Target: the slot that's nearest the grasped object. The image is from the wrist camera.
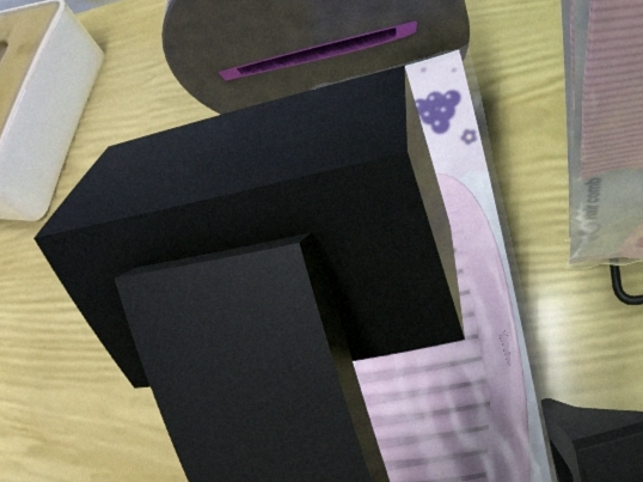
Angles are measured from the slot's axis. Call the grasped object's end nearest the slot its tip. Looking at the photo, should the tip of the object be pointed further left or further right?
It should be pointed further right.

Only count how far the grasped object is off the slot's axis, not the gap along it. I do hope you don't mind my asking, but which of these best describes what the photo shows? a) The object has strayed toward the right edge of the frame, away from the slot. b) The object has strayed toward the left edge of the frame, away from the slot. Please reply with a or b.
a

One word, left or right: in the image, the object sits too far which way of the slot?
right

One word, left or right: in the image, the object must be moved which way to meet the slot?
left

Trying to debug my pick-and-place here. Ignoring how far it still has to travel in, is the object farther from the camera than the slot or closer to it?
Closer

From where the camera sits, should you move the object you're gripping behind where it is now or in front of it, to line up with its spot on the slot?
Behind

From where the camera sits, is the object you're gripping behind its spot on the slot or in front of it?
In front

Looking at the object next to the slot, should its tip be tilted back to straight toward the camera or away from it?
Its tip should be tilted back away from the camera.

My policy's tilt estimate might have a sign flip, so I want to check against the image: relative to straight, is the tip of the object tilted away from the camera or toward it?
The tip is tilted toward the camera.

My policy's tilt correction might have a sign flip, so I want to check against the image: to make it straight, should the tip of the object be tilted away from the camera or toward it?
The tip should be tilted away from the camera.
